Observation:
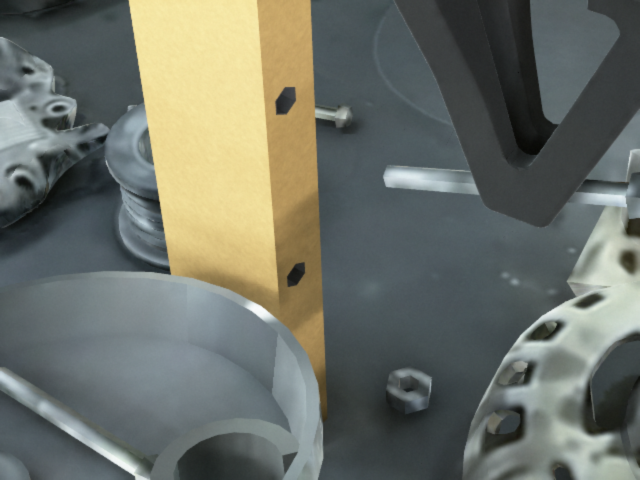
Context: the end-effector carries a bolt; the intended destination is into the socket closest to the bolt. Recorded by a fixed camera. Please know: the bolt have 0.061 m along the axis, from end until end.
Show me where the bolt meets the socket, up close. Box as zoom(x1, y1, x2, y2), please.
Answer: zoom(170, 0, 510, 340)
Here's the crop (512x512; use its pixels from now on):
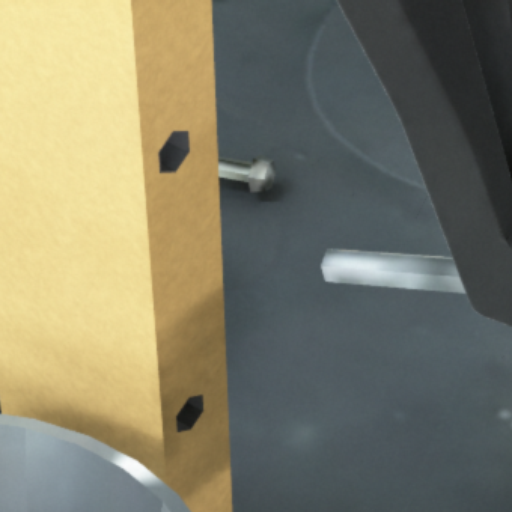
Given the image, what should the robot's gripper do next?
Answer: Swing the bolt's rear end 18° down in the image and 6° away from the camera, pivoting on its leading end. Move the bolt 5.0 mm up in the image. Then guide it straight in.
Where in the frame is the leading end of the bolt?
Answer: (330, 265)
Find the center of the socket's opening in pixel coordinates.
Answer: (174, 152)
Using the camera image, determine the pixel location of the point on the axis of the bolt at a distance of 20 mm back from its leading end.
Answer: (450, 274)
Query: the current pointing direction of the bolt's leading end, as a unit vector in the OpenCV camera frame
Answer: [-0.81, -0.10, 0.58]
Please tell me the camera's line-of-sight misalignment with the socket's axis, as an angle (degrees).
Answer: 56°
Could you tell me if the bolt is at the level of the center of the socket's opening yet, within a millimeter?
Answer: no
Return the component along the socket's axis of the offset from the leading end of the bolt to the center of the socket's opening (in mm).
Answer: 33.6 mm
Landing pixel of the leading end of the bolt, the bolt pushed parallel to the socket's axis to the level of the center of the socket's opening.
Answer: (160, 180)
